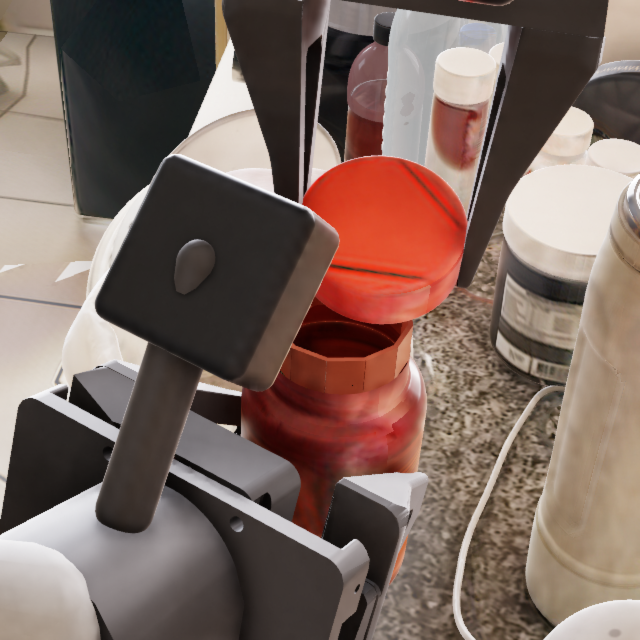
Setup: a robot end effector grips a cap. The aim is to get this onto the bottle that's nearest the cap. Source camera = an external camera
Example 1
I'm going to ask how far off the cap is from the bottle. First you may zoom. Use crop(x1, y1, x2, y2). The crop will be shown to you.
crop(250, 130, 600, 480)
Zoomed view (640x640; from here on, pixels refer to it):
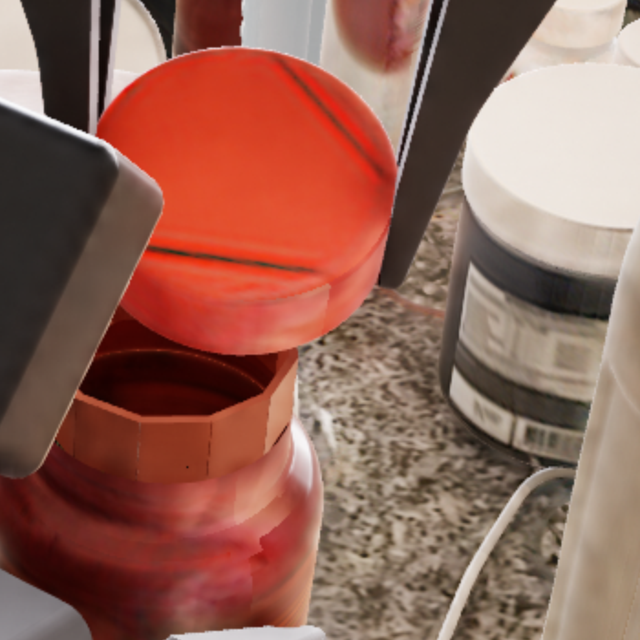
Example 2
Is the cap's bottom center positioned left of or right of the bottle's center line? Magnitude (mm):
10 mm right
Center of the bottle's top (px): (166, 333)
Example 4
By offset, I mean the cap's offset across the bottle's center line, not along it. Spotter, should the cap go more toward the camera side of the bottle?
Yes
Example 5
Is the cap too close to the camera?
No.
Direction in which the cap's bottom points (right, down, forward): [-0.02, 0.52, 0.86]
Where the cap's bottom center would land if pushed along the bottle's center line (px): (230, 295)
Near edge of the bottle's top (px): (158, 422)
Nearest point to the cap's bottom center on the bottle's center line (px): (170, 266)
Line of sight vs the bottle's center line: 49.5°
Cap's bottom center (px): (236, 228)
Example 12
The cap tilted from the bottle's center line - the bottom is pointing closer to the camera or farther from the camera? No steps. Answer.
Farther
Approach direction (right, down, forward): [-0.04, 0.75, 0.66]
